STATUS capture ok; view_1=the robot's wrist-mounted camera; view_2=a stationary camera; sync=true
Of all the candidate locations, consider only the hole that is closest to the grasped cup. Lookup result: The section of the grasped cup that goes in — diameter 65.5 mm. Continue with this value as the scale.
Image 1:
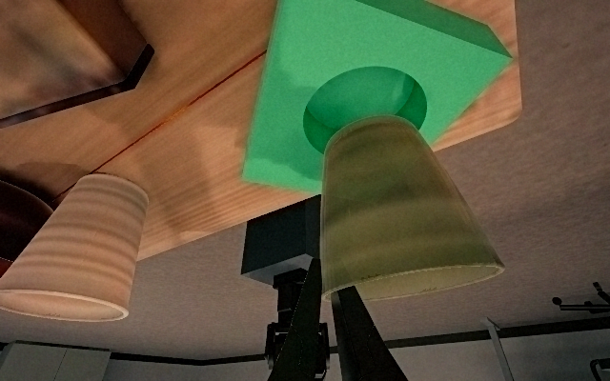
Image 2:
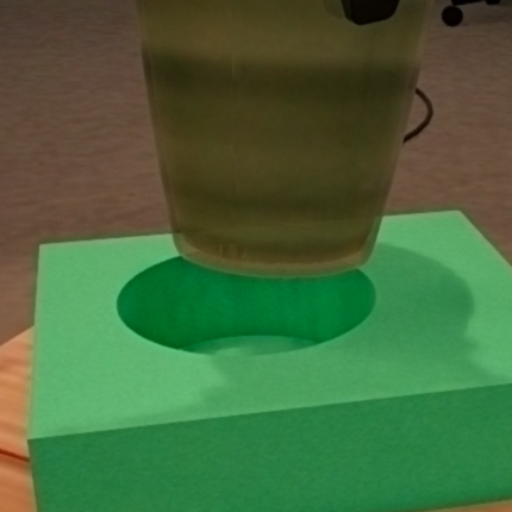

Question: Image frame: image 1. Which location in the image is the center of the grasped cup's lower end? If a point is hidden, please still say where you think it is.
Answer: (369, 144)
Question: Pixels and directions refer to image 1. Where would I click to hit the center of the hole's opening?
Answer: (363, 122)
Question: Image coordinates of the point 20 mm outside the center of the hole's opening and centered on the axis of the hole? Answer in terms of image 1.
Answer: (367, 147)
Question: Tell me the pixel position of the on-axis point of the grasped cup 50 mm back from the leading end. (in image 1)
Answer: (389, 223)
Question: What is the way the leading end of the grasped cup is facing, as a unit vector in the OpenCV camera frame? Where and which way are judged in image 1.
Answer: [-0.11, -0.88, 0.46]
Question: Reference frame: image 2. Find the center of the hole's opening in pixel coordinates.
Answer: (247, 294)
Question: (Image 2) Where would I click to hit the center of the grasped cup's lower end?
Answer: (273, 254)
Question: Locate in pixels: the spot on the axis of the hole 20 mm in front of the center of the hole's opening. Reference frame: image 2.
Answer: (244, 226)
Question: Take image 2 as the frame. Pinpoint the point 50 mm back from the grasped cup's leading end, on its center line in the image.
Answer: (281, 70)
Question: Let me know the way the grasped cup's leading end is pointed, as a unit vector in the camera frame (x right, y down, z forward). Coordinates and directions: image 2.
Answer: [-0.06, 0.96, 0.27]
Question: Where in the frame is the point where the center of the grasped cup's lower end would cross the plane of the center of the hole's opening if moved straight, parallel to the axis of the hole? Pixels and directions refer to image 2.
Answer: (274, 281)
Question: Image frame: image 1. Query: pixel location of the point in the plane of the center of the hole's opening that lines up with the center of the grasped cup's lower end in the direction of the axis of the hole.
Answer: (367, 135)
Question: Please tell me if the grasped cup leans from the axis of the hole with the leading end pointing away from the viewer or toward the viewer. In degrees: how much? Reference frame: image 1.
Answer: toward, 9°
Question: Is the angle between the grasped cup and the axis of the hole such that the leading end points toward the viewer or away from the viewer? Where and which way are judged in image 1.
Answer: toward
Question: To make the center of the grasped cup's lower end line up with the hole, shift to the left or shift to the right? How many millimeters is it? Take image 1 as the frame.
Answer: left, 1.0 mm
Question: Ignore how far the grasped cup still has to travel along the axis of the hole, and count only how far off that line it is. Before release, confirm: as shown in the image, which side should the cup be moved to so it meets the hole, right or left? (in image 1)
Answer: Left
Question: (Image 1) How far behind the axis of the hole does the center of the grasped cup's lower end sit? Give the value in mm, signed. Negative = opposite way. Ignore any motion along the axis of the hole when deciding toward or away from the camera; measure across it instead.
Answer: 11.1
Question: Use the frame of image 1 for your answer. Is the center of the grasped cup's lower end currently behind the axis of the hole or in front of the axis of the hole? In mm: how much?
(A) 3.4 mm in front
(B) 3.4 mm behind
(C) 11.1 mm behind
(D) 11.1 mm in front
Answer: C
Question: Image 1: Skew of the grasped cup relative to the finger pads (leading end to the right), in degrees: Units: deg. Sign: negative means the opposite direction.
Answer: -7
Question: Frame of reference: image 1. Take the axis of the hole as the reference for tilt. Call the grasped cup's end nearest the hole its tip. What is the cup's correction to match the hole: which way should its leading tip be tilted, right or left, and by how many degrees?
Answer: Right, 4 degrees
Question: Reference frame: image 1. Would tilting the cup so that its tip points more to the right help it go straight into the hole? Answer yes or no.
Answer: yes
